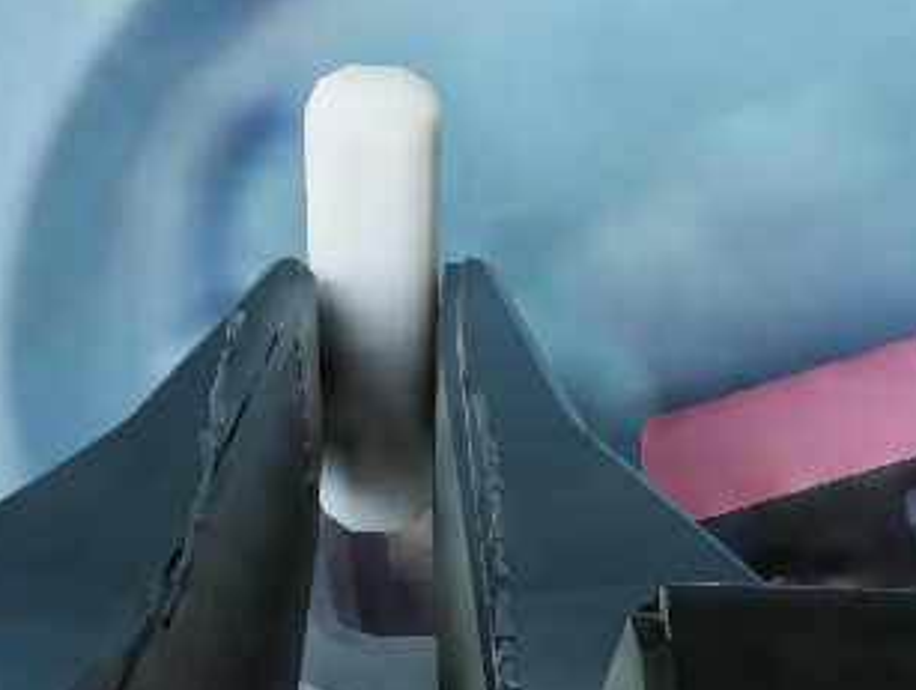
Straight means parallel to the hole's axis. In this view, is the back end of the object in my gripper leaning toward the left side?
No

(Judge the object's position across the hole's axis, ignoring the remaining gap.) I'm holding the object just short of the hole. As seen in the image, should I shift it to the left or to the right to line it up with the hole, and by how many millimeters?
To the right, 2.1 mm

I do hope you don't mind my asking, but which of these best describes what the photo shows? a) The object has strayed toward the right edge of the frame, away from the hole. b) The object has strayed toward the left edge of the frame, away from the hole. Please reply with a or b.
b

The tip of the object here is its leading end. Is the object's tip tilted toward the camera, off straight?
Yes.

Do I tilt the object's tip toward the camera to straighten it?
No.

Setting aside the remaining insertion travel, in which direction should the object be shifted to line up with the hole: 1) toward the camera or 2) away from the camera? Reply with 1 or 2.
1

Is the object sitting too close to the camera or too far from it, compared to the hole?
Too far

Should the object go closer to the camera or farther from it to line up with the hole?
Closer
